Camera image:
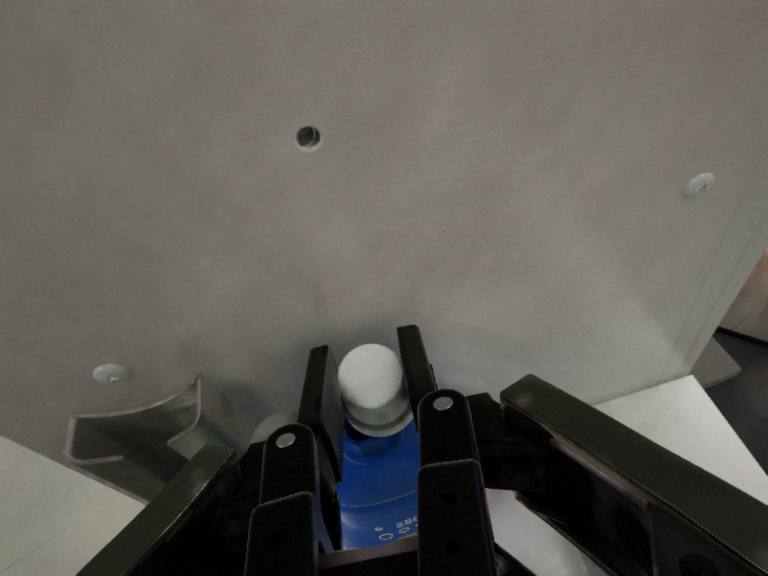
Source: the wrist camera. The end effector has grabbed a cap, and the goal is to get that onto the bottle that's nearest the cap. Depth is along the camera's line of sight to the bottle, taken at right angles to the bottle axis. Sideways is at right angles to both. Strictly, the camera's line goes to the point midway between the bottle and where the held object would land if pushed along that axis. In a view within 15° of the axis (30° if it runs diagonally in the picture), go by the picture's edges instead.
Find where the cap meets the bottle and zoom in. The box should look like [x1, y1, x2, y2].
[290, 310, 470, 490]
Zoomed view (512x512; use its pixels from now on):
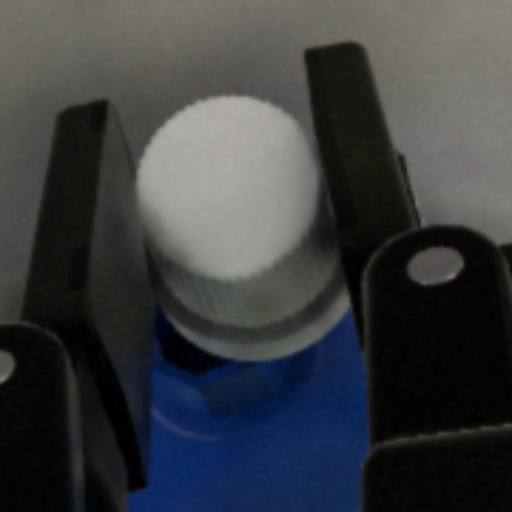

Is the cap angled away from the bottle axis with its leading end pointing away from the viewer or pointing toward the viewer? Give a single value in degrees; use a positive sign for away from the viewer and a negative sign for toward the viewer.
9.1

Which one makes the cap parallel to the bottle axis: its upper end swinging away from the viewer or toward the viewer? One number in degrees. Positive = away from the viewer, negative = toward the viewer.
9.1

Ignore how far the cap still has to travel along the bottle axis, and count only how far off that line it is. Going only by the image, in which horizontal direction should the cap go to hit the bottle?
Leftward

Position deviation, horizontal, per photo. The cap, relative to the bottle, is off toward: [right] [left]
Right

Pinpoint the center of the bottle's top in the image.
[205, 306]

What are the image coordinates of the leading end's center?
[255, 250]

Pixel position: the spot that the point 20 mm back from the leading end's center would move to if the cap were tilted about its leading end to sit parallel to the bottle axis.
[217, 167]

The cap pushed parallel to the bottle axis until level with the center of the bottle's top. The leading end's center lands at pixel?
[273, 290]
